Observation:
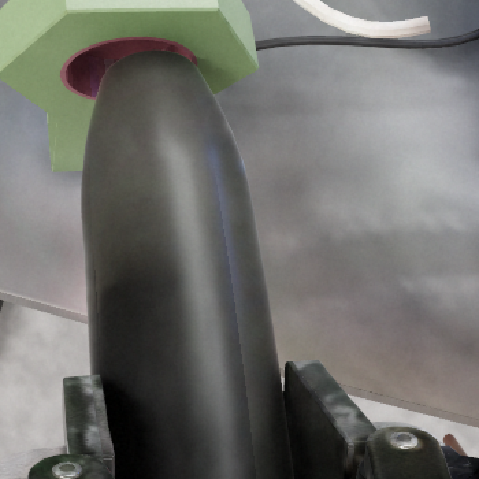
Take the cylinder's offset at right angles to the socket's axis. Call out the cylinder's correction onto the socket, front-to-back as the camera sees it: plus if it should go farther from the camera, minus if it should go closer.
+2.4 mm
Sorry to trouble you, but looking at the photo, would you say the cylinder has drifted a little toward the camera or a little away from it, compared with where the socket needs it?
toward
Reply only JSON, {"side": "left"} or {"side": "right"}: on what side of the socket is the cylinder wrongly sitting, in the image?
{"side": "right"}
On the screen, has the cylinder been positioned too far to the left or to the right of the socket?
It has been positioned too far to the right.
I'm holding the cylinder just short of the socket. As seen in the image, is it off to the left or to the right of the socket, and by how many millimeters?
To the right, 5.0 mm
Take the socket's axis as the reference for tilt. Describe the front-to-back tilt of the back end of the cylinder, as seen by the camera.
Leaning toward the camera
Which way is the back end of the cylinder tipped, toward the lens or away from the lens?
Toward the lens
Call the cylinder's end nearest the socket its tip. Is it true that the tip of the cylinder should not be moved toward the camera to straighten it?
No
